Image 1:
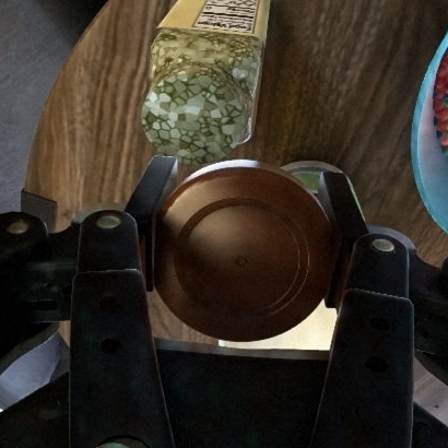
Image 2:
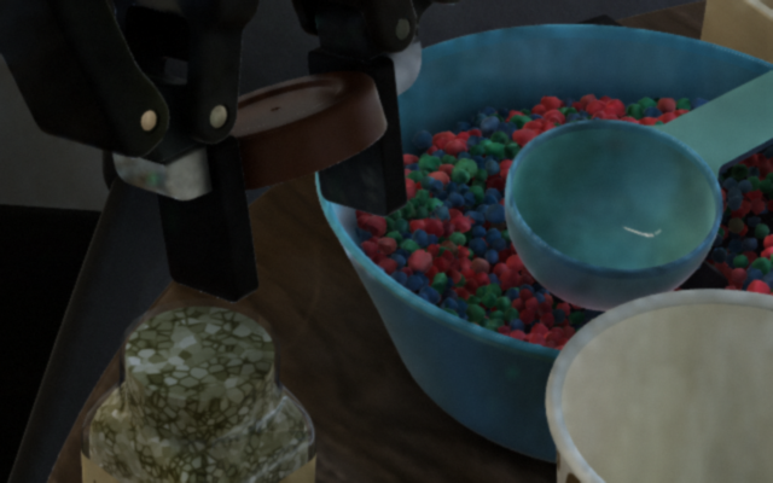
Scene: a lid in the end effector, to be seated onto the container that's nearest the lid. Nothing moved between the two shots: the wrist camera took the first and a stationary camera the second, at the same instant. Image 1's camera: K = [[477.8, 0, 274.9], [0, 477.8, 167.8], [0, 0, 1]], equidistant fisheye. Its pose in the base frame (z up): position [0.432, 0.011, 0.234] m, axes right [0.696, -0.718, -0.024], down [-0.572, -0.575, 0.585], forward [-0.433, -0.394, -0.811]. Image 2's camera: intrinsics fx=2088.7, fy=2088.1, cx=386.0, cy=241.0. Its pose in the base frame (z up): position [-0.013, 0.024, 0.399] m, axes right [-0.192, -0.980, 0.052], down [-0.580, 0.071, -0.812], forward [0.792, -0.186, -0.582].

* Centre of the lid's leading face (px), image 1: (242, 246)
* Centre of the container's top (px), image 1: (190, 124)
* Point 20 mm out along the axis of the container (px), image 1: (178, 159)
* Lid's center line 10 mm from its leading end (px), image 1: (241, 259)
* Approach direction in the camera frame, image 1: [0.02, -0.58, 0.81]
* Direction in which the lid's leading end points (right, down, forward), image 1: [-0.04, -0.16, 0.99]
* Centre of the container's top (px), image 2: (200, 347)
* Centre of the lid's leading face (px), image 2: (290, 155)
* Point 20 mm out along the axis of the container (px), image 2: (200, 276)
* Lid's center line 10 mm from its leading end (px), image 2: (276, 112)
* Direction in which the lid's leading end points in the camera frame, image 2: [0.28, 0.91, 0.29]
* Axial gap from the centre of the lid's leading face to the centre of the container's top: 45.4 mm
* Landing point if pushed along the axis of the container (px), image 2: (285, 319)
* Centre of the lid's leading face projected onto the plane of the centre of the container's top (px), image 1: (253, 148)
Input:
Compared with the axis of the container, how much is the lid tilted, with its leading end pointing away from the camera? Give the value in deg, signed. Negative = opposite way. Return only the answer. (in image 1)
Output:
26
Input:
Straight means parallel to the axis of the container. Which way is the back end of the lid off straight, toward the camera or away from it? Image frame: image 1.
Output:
Toward the camera, by 26°.
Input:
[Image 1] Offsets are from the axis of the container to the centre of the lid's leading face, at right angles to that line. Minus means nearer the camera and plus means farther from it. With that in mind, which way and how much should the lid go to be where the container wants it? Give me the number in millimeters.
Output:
-3.7 mm
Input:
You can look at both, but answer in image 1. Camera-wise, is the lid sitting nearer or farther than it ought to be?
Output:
farther
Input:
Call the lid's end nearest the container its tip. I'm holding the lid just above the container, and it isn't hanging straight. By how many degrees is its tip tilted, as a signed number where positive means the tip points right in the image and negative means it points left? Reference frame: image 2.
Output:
18°
